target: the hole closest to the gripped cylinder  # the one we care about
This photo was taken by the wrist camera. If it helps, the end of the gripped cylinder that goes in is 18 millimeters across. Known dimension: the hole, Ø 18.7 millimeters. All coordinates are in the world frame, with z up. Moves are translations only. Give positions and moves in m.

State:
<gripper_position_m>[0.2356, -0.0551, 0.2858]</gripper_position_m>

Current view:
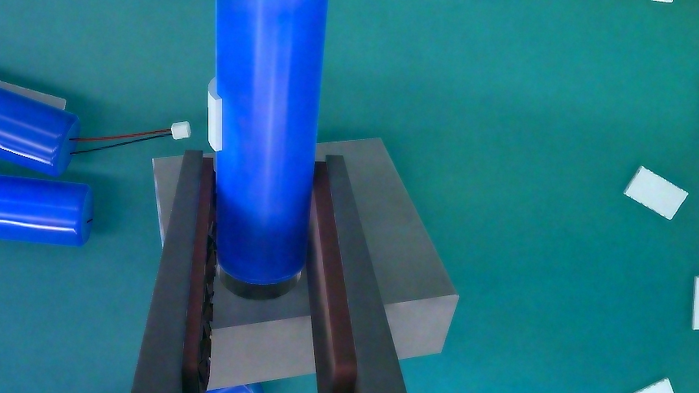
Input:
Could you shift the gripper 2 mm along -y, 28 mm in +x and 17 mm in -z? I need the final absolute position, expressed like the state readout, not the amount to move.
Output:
[0.2636, -0.0571, 0.2688]
